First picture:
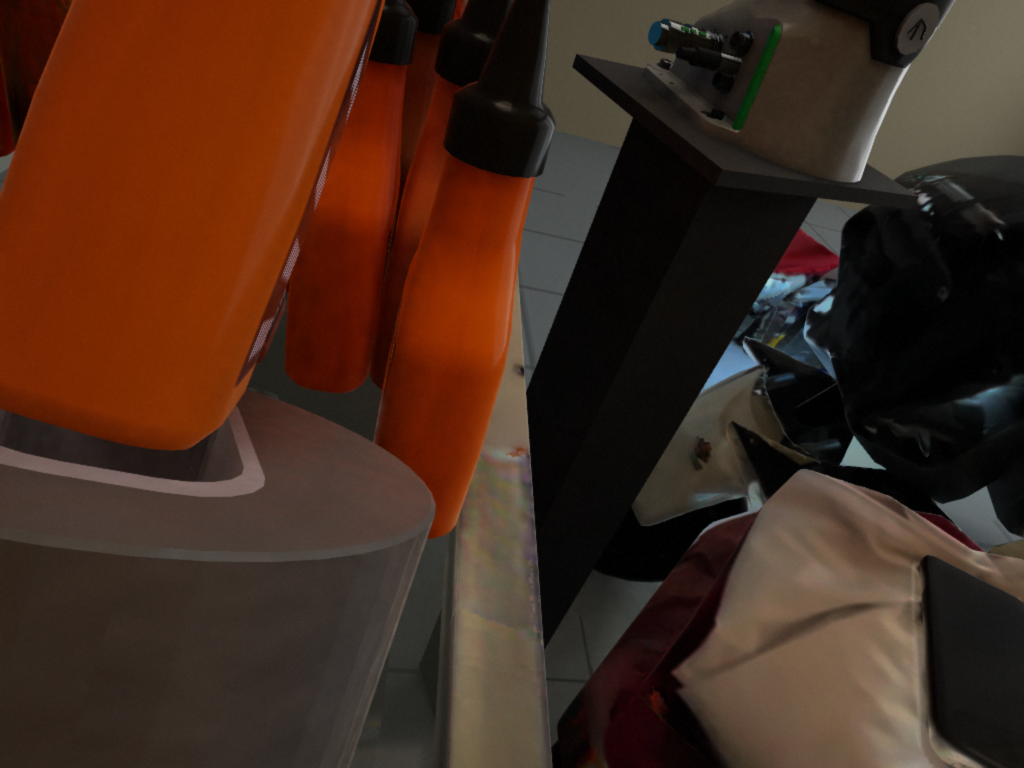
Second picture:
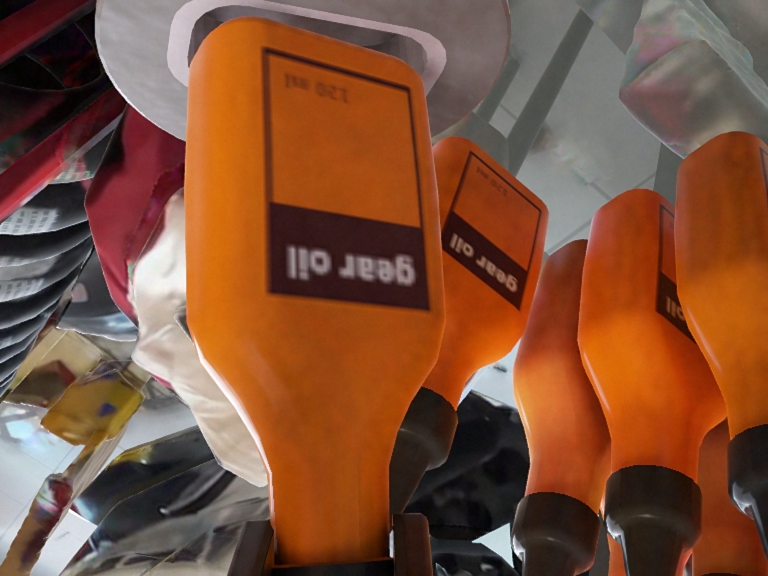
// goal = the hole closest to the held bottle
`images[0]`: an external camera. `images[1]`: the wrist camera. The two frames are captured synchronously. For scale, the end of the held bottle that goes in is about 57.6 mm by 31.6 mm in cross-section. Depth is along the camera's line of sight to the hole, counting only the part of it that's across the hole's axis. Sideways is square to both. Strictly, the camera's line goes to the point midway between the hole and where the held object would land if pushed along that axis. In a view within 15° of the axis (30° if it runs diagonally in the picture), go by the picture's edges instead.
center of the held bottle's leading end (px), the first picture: (122, 397)
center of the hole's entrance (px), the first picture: (123, 409)
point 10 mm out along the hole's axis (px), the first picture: (143, 348)
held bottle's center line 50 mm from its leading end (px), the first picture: (237, 89)
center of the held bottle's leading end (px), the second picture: (309, 68)
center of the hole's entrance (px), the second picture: (309, 63)
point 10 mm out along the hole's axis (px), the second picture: (310, 97)
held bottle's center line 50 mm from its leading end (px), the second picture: (318, 255)
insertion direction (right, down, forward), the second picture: [-0.07, -0.93, 0.37]
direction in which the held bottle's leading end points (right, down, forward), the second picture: [-0.07, -0.94, 0.32]
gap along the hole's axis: 2 mm
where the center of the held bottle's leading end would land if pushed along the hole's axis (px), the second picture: (309, 61)
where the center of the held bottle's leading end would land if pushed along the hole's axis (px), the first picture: (118, 408)
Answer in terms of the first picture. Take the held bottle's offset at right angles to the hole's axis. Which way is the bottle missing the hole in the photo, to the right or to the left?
It's missing it to the left.
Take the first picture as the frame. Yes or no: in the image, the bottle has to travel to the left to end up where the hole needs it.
No
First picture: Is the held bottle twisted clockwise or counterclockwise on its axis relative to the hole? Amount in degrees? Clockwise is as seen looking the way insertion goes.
clockwise, 11 degrees
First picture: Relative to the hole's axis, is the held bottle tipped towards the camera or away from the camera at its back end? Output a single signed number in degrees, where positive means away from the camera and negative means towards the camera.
1
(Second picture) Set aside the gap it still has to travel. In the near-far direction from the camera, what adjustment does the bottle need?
Move it farther from the camera.
